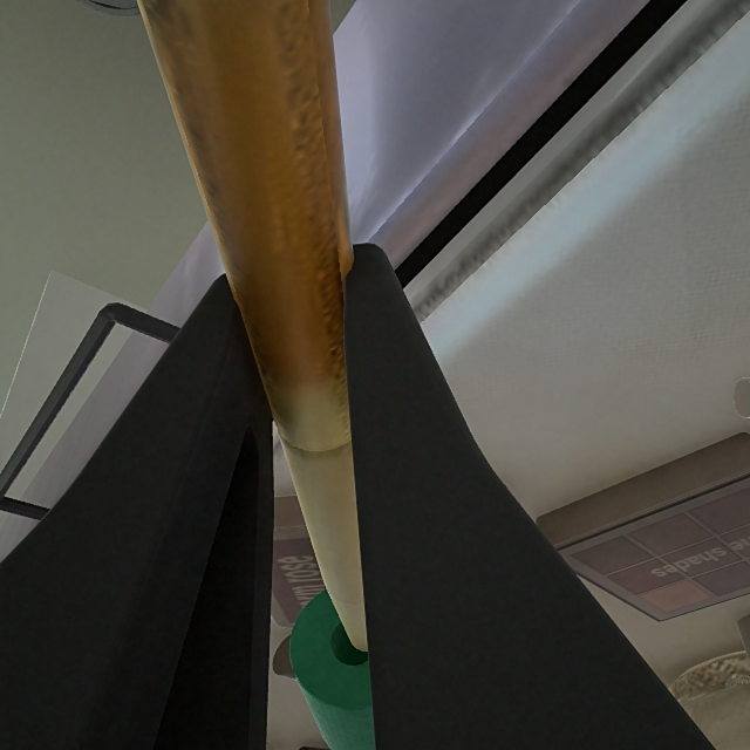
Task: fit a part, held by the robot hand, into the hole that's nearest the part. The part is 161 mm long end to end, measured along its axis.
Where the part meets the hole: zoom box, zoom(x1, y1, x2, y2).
zoom(280, 500, 510, 730)
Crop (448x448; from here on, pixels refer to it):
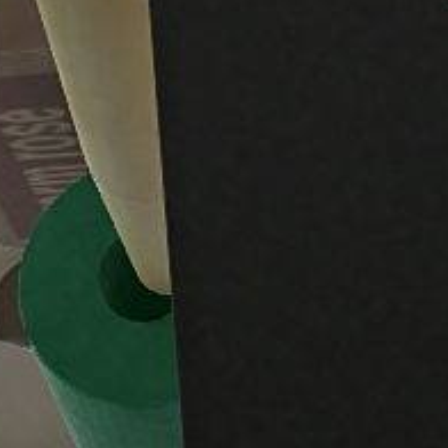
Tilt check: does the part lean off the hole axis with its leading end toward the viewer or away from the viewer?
Away
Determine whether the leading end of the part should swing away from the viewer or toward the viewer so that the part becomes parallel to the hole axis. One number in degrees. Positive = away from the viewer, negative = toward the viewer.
-5
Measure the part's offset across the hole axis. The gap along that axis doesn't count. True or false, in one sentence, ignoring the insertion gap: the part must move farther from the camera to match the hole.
True, it must move farther from the camera.
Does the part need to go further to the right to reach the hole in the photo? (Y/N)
N
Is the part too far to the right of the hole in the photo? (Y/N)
Y
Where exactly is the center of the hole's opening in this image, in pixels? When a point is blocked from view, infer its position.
[143, 275]
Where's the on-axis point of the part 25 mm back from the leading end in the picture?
[146, 171]
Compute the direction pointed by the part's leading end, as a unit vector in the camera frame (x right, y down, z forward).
[0.07, 0.59, 0.81]
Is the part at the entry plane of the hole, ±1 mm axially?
No
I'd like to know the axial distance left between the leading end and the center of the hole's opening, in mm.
18.2
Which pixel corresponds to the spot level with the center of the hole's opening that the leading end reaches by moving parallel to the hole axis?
[185, 328]
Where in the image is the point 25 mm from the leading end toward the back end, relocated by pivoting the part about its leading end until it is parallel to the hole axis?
[144, 150]
